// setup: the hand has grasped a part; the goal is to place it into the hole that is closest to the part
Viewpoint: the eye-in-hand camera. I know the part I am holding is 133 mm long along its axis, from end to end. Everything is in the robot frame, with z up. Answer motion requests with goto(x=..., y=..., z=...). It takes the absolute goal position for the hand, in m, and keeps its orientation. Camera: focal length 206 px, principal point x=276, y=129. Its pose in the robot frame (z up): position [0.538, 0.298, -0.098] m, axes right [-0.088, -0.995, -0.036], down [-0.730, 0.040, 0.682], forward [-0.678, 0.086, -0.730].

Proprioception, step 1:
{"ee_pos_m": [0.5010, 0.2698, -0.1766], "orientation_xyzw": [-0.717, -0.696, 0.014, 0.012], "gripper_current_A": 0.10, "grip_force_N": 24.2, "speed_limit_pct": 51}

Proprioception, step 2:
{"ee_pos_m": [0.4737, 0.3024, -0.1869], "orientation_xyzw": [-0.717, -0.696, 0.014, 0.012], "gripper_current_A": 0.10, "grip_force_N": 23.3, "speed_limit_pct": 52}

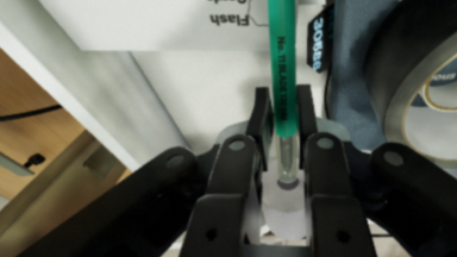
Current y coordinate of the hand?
0.3024
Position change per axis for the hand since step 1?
[-0.0273, 0.0326, -0.0103]
